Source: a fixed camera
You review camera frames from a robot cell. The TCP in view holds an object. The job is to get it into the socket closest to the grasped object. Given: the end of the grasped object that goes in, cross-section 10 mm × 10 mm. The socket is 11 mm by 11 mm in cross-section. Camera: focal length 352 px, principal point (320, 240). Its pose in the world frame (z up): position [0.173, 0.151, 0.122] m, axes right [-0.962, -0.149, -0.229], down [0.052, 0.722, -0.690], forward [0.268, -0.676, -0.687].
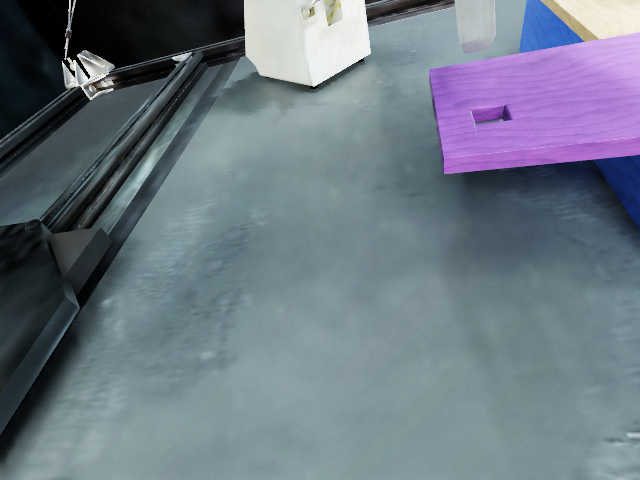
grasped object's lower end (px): (478, 46)
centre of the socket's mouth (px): (490, 113)
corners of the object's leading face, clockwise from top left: (464, 45), (492, 37), (493, 47), (463, 55)
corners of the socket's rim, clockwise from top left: (470, 108), (505, 103), (512, 119), (475, 124)
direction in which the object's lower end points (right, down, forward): [0.37, 0.68, 0.63]
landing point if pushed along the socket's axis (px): (473, 118)
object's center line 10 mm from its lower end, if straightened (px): (481, 9)
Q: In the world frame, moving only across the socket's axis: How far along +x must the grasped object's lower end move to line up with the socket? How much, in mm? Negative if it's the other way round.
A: -6.0
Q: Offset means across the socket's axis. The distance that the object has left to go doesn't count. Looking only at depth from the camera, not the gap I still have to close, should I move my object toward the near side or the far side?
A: Toward the far side.
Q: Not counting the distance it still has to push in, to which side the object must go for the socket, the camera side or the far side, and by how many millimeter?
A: To the far side, 2.7 mm.
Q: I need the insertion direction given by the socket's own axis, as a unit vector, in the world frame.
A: [0.00, 0.00, -1.00]
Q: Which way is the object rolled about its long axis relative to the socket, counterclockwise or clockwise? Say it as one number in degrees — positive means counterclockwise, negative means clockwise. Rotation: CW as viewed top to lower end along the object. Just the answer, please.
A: -8
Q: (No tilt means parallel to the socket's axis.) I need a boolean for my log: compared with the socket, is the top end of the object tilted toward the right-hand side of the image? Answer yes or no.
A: no
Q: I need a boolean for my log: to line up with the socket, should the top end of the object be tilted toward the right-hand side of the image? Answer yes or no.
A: yes
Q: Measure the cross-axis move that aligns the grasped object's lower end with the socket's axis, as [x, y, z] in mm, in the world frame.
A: [-6.0, -1.6, 0.0]
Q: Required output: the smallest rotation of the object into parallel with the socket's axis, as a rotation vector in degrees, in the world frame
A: [-1, -9, 0]
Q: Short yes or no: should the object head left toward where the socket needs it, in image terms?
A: No
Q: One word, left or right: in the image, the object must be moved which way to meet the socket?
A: right
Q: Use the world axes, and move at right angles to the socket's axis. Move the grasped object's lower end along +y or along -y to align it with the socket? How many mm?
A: 1.6 mm -y
